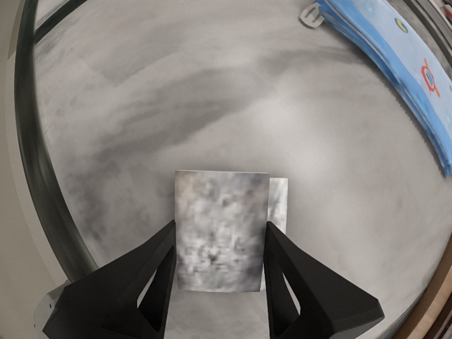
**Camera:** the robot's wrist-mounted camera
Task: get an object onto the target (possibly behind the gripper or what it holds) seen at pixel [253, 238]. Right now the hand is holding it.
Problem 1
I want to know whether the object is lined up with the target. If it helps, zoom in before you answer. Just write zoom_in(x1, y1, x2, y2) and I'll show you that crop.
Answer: zoom_in(110, 100, 330, 320)
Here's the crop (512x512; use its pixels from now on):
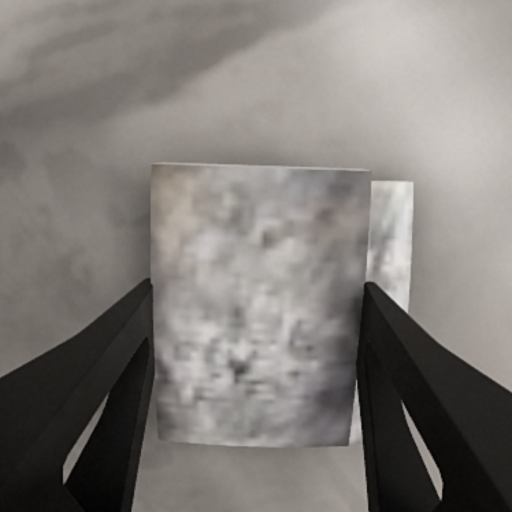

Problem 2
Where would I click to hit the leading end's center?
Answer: x=257, y=305

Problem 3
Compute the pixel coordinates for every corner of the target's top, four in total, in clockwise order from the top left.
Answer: x=260, y=177, x=414, y=180, x=395, y=442, x=254, y=445

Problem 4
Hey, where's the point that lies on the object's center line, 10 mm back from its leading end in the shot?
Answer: x=256, y=319

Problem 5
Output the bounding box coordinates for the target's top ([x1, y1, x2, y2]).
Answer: [254, 177, 414, 445]

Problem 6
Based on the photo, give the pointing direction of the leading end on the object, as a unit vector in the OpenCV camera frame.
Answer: [-0.01, -0.03, 1.00]

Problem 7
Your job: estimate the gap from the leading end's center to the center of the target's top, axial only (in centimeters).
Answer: 0.78 cm

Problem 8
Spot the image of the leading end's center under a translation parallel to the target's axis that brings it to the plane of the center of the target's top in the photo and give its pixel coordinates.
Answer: x=258, y=299

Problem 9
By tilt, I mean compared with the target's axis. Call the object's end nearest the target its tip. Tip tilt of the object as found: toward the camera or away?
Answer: As found, the tip is tilted 5° toward the camera.

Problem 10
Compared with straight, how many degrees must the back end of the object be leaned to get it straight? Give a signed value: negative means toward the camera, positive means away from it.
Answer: -5°

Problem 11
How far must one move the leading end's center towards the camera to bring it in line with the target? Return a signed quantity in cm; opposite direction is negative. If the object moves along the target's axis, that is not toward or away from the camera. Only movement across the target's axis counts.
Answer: -1.15

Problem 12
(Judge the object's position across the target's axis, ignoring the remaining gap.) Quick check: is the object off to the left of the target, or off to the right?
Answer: It's off to the left.

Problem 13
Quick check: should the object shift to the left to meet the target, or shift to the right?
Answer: It should shift to the right.

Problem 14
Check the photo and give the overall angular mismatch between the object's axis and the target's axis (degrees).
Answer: 5°
